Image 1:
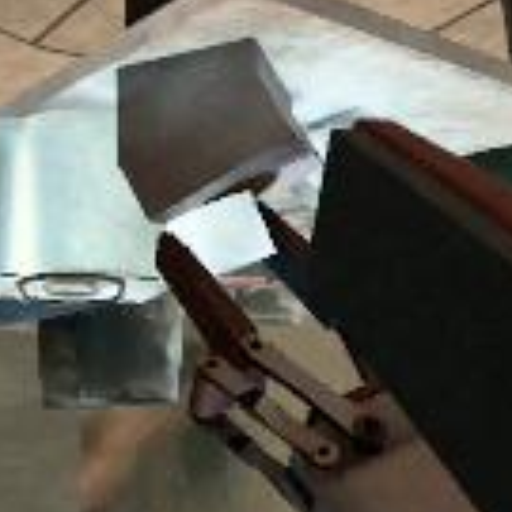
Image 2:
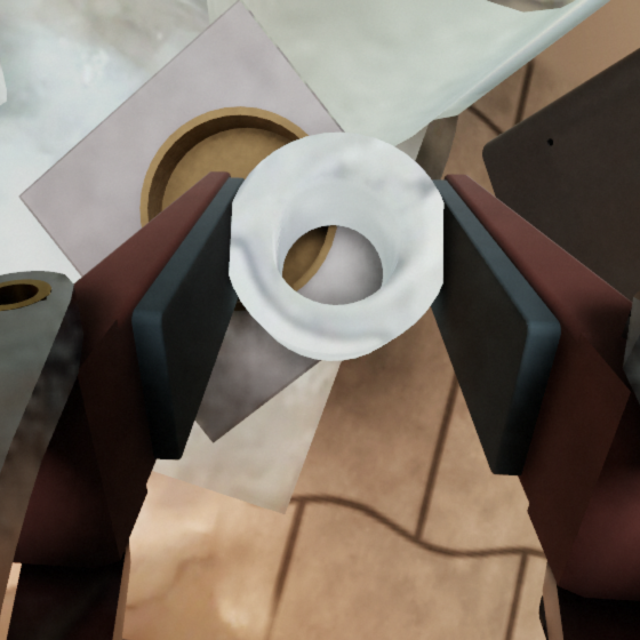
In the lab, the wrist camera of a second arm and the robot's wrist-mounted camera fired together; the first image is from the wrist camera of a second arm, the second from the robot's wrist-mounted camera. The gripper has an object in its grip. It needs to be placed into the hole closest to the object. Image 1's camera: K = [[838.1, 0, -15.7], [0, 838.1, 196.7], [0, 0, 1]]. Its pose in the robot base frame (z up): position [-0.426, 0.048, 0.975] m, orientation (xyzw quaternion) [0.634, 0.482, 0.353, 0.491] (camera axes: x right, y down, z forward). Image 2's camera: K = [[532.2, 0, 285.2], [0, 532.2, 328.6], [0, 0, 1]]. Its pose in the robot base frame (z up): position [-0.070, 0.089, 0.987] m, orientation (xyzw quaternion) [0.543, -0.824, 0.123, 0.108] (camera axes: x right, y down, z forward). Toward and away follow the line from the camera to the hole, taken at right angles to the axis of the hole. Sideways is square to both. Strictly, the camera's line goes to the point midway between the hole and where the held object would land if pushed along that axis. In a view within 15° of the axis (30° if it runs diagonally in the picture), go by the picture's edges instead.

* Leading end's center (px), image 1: (207, 208)
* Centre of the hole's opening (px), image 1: (233, 198)
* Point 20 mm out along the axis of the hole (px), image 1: (255, 237)
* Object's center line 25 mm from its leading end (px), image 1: (230, 263)
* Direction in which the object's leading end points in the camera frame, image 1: [-0.34, -0.92, 0.19]
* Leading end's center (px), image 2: (332, 274)
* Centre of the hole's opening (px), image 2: (237, 210)
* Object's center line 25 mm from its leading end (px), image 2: (335, 244)
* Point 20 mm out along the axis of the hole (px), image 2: (218, 196)
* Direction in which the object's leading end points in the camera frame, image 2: [0.06, 0.10, 0.99]
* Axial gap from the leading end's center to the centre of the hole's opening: 4.2 mm
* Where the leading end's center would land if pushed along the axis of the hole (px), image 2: (332, 274)
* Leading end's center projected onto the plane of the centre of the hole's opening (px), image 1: (202, 200)

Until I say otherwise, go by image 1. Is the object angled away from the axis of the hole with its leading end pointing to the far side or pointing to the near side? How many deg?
Near side, 8.9 degrees

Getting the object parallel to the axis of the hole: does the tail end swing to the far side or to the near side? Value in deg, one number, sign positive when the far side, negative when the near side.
-8.9

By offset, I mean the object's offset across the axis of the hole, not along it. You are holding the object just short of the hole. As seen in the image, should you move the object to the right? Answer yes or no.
Yes

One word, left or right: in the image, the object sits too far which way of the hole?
left

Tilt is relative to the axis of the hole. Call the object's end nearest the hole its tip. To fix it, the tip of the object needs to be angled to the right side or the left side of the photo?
It needs to be angled to the left side.

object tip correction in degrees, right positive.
-6.6

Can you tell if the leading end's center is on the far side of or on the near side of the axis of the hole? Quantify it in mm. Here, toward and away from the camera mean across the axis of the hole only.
Near side, 23.2 mm
